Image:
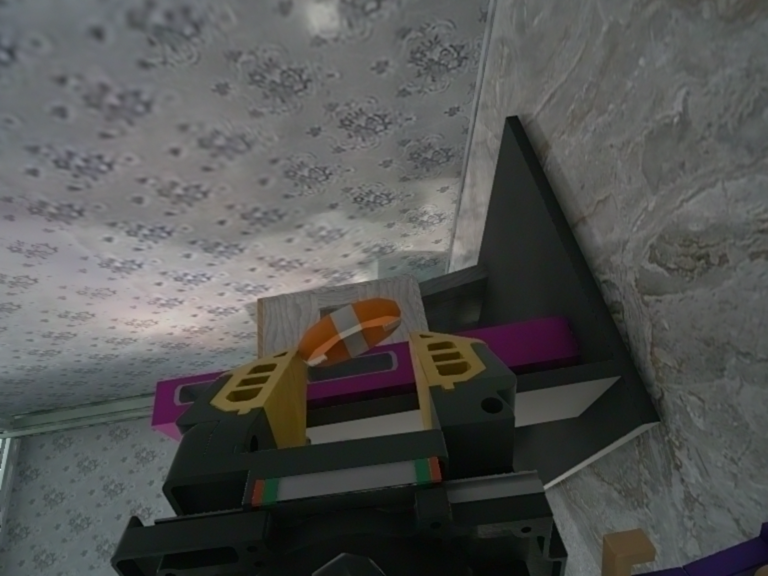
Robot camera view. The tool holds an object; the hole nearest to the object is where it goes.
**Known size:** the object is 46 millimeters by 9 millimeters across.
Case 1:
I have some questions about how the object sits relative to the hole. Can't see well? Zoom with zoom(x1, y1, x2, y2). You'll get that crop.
zoom(260, 210, 490, 440)
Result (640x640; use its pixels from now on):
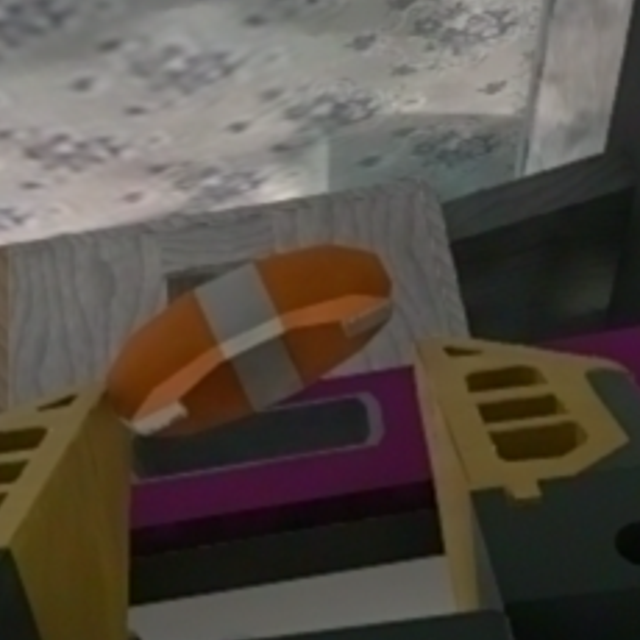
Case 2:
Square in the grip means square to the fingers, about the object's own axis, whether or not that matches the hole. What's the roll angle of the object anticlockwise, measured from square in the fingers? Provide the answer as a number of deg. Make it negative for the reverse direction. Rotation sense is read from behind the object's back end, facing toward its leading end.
19
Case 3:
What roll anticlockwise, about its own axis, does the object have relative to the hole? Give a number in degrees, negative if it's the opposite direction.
17
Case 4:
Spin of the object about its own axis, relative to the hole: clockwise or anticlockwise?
Anticlockwise
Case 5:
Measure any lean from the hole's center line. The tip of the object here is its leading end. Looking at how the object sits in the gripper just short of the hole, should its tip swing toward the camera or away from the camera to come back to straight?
Its tip should swing 11° toward the camera.
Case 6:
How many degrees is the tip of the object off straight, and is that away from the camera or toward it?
11°, away from the camera
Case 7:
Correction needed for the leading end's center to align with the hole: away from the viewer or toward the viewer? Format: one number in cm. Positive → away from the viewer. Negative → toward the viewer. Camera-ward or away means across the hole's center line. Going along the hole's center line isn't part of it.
0.47
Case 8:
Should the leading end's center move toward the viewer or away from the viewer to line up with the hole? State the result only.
Away
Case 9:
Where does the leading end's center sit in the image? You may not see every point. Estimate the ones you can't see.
(269, 379)
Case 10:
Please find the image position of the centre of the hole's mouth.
(249, 437)
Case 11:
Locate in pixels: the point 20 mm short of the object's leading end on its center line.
(256, 348)
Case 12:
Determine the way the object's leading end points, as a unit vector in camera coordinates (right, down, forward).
[0.05, 0.36, 0.93]
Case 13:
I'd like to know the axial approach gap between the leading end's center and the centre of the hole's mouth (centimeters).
3.20 cm
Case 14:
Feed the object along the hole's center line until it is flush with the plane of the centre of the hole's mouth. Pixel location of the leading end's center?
(288, 448)
